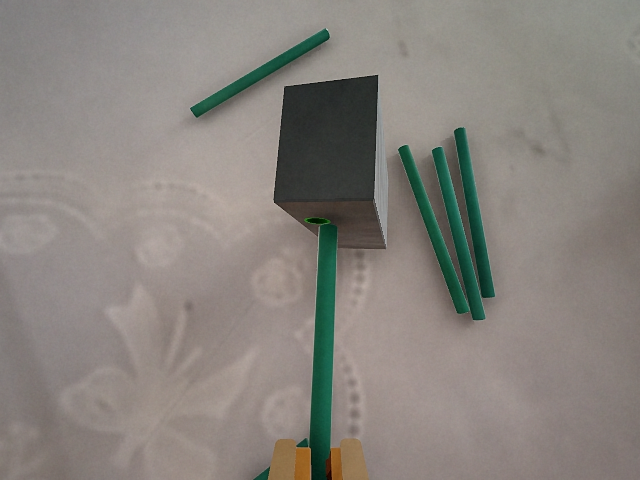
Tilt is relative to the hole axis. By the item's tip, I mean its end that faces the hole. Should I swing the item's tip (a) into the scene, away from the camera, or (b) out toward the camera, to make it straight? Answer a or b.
b

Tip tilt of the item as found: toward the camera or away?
As found, the tip is tilted 3° away from the camera.

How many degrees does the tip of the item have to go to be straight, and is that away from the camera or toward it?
3°, toward the camera

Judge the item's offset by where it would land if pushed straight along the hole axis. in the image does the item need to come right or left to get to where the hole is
left

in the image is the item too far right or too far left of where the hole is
too far right

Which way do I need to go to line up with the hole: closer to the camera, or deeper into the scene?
Deeper into the scene.

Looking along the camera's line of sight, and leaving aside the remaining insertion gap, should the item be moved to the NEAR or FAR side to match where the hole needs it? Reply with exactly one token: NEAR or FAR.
FAR

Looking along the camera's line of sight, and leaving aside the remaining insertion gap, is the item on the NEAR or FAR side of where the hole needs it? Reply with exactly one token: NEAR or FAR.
NEAR
